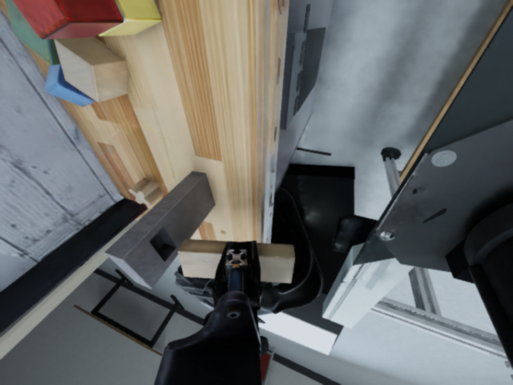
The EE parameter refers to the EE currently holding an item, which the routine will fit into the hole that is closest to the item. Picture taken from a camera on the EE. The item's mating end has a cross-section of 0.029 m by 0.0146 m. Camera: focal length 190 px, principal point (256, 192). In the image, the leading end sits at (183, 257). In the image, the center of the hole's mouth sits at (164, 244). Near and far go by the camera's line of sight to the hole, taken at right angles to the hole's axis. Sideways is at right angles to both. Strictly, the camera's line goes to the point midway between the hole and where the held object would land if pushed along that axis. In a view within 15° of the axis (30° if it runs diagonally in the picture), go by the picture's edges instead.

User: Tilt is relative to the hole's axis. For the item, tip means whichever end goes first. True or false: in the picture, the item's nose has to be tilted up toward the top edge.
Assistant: True
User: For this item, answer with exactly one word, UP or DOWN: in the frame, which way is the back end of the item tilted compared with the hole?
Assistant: UP
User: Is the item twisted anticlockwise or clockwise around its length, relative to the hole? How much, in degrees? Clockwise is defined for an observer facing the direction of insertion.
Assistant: 13 degrees clockwise
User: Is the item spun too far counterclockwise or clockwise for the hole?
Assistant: Clockwise
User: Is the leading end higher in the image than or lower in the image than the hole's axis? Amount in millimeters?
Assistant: 5 mm lower
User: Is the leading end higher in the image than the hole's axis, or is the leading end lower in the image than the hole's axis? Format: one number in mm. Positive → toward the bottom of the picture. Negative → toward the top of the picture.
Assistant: 5
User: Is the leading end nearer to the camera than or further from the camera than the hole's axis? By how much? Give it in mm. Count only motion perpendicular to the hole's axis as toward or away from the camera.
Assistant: 3 mm further
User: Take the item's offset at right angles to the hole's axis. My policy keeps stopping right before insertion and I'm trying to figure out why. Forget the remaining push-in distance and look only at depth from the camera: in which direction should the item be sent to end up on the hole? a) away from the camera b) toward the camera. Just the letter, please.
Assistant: b
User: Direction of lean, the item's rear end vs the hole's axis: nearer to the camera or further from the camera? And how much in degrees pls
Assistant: 11 degrees further
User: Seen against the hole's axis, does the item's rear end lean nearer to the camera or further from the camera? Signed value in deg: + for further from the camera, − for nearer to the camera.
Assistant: 11
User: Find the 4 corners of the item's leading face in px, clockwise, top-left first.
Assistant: (184, 238), (189, 263), (183, 277), (176, 251)
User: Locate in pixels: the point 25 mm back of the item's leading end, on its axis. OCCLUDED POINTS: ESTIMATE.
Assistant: (213, 260)
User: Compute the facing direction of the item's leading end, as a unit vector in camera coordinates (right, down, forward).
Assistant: [-1.00, -0.05, 0.07]
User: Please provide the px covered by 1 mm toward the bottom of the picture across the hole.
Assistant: 1.3
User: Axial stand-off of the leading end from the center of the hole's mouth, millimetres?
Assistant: 21 mm
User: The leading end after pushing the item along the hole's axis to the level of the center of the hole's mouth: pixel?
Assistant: (164, 250)
